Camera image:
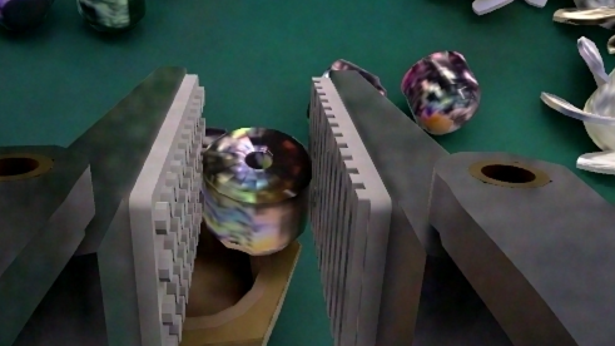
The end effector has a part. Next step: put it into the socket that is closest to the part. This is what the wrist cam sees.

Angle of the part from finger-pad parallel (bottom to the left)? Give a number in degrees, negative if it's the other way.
+1

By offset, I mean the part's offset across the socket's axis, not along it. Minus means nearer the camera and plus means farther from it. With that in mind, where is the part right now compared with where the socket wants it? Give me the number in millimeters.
+5 mm

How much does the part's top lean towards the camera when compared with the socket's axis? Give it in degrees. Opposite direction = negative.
-12

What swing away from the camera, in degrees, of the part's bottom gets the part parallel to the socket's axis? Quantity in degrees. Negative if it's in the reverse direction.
+12

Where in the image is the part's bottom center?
[255, 229]

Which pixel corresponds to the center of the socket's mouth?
[192, 253]

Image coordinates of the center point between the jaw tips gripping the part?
[257, 142]

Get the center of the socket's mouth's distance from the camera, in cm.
11.4 cm

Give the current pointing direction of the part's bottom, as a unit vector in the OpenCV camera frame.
[-0.06, 0.65, 0.76]

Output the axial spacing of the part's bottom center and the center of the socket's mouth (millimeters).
3 mm

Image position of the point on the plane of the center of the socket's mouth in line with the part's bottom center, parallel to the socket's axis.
[253, 237]
